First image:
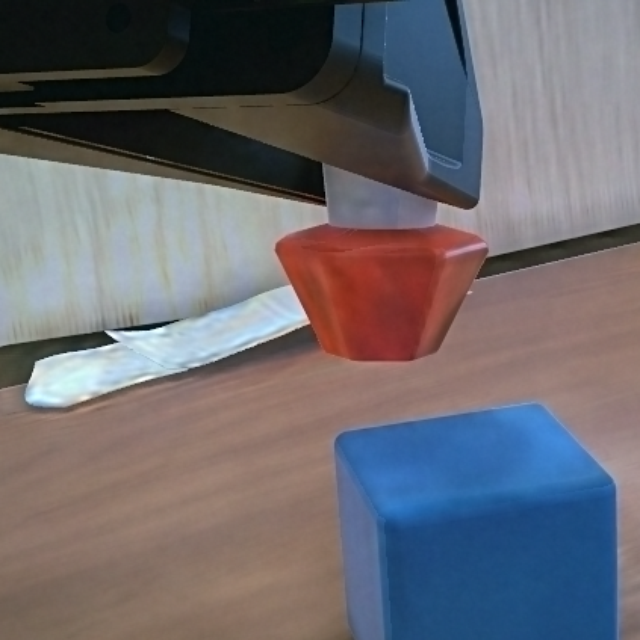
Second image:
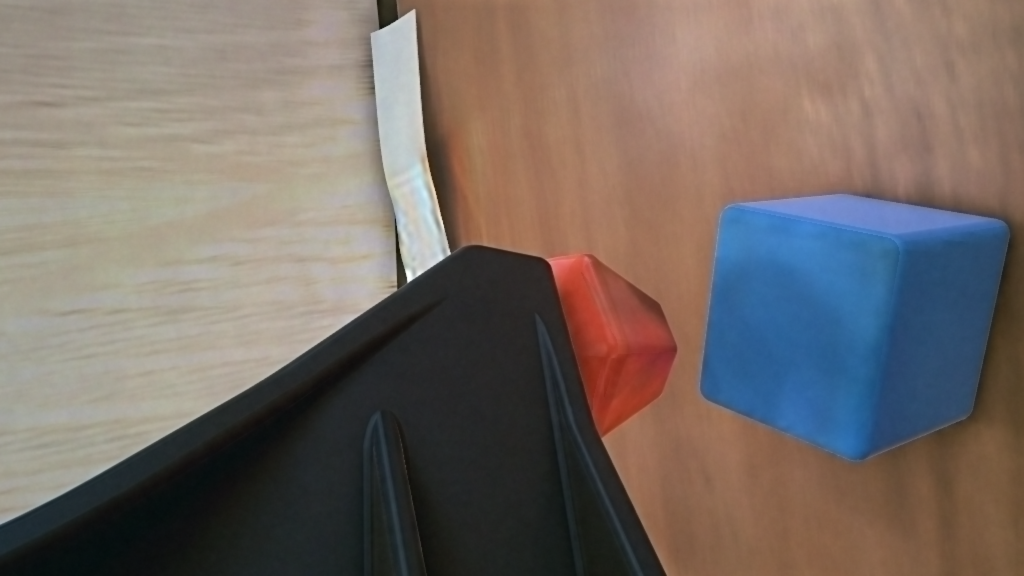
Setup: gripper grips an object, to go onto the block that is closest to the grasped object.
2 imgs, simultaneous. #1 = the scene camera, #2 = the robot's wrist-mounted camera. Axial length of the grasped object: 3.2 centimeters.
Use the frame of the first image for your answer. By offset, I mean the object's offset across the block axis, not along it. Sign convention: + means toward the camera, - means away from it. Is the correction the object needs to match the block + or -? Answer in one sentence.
The correction is +.

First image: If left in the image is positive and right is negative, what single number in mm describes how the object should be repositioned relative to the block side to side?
-10.9 mm

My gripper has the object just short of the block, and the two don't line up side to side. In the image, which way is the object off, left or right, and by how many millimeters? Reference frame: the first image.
Left, 10.9 mm

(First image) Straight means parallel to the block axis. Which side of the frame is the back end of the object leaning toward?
Right

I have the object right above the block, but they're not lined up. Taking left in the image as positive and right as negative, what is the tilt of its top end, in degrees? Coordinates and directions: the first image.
-4°

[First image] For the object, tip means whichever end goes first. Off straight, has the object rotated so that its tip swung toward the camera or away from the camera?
Toward the camera
